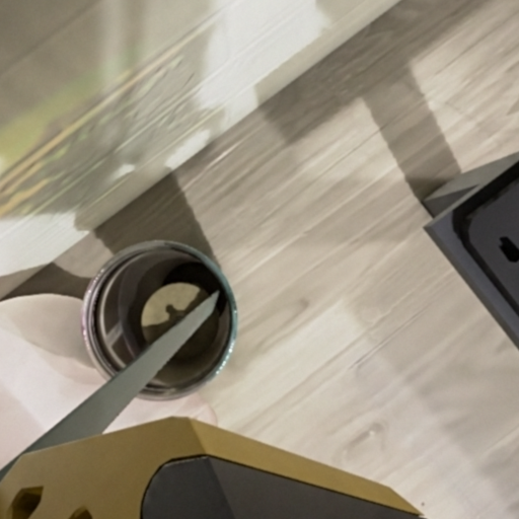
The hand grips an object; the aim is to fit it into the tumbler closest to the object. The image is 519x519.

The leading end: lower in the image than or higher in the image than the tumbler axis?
higher
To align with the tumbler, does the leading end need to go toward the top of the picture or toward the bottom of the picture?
down
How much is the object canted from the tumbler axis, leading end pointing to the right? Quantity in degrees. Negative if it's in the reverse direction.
+1
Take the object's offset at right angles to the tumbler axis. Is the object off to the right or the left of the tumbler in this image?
The right
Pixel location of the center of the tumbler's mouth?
(158, 320)
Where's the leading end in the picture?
(216, 299)
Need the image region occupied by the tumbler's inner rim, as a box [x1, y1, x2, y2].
[84, 245, 233, 397]
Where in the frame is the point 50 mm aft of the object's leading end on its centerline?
(205, 309)
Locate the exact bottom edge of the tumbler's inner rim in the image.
(157, 397)
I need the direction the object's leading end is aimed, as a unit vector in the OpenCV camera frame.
[0.07, 0.08, 0.99]
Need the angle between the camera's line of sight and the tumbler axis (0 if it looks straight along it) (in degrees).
13°
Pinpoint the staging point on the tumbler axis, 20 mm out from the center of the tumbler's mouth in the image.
(150, 325)
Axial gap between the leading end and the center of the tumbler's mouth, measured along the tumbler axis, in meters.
Hard to tell when looking along the axis: about 0.0000 to 0.0130 m. A side view would settle it.
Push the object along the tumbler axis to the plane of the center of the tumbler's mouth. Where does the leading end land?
(216, 298)
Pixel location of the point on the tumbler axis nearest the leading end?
(156, 321)
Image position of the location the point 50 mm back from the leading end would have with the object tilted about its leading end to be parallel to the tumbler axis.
(206, 308)
